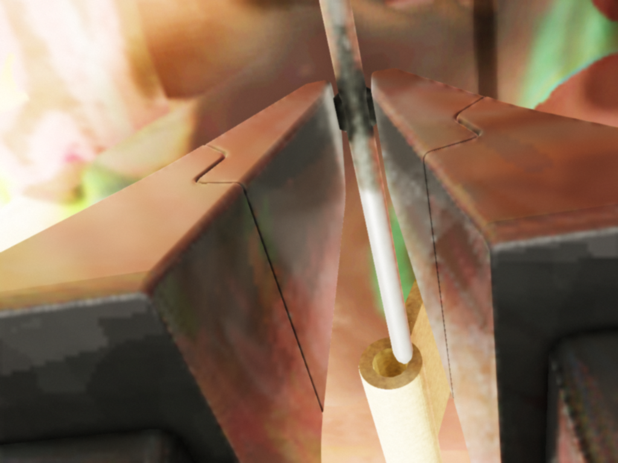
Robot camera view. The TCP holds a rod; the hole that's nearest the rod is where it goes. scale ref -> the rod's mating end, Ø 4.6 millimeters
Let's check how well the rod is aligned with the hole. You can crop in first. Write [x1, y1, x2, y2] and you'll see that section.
[300, 250, 470, 420]
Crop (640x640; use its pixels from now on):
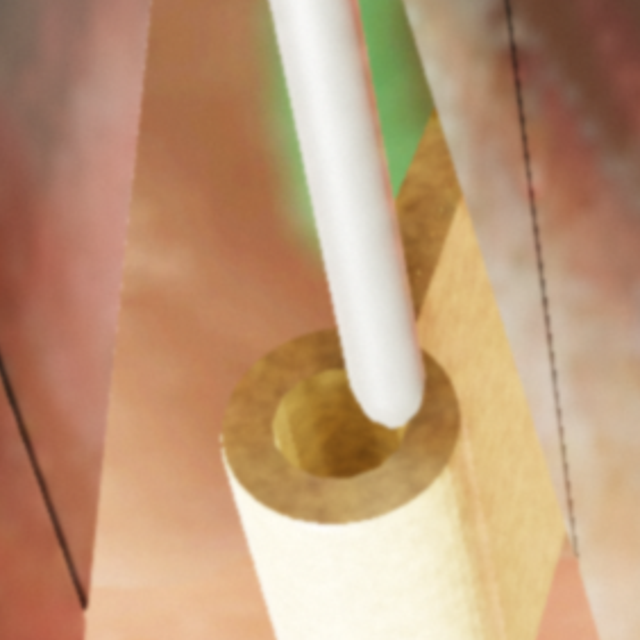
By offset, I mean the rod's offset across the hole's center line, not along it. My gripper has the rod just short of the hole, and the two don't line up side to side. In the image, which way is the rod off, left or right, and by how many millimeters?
Right, 3.3 mm
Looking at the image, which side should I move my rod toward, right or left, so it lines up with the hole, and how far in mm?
Left, 3.3 mm
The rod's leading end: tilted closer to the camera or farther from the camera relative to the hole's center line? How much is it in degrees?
Closer, 1°
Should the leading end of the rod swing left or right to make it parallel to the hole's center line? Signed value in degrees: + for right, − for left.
+1
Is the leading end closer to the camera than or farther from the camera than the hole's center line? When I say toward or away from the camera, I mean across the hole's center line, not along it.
Closer
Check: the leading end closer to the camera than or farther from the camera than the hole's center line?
Closer
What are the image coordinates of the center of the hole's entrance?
(339, 422)
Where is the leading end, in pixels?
(394, 417)
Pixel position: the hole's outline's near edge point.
(352, 477)
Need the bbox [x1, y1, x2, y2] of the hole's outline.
[273, 369, 407, 478]
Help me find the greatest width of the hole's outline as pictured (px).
135 px
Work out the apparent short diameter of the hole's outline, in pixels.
108 px
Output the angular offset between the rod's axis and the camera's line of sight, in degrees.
38°
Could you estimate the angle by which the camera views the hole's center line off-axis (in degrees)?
37°
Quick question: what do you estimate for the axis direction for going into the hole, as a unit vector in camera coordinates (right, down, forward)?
[0.22, 0.73, 0.65]
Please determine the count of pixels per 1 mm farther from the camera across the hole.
13.2
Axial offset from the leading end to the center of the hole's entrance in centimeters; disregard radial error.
0.23 cm
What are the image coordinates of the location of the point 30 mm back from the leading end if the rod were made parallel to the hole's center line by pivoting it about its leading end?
(320, 77)
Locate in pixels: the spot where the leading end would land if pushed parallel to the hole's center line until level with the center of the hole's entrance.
(399, 439)
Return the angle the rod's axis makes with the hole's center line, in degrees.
1°
